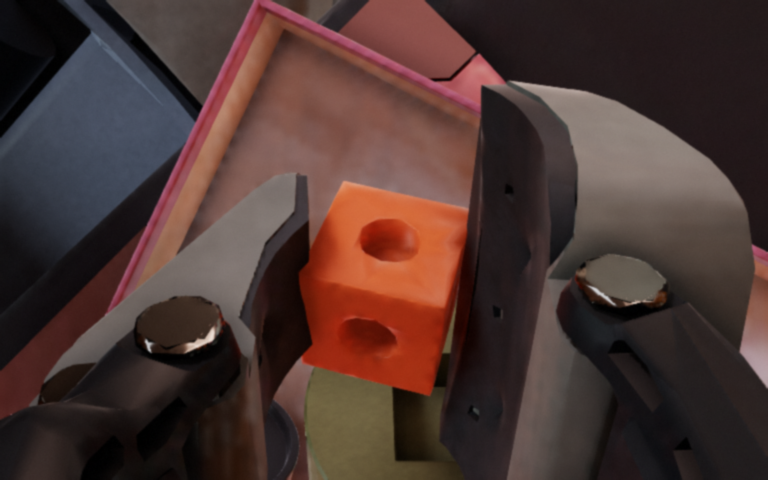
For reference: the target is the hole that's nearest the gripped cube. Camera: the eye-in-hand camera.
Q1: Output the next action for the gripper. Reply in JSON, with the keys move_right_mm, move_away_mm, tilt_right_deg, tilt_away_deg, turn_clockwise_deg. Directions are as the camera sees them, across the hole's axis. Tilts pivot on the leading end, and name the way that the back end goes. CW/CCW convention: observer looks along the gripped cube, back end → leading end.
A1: {"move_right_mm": 13.7, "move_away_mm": 7.8, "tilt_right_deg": -1, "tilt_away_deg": -1, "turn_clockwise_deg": -16}

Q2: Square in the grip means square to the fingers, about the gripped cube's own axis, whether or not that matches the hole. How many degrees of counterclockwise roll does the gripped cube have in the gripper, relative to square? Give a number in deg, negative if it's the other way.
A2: -16

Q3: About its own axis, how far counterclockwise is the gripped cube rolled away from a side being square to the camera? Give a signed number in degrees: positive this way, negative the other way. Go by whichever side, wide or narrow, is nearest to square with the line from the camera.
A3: -11
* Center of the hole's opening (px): (454,404)
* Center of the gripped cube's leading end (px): (382,329)
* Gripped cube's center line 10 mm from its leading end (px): (386,287)
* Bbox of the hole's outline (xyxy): [390, 353, 526, 461]
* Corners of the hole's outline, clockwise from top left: (390,353), (507,353), (526,460), (394,461)
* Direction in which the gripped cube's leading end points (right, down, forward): [-0.06, 0.71, 0.70]
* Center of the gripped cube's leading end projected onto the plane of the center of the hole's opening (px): (377,431)
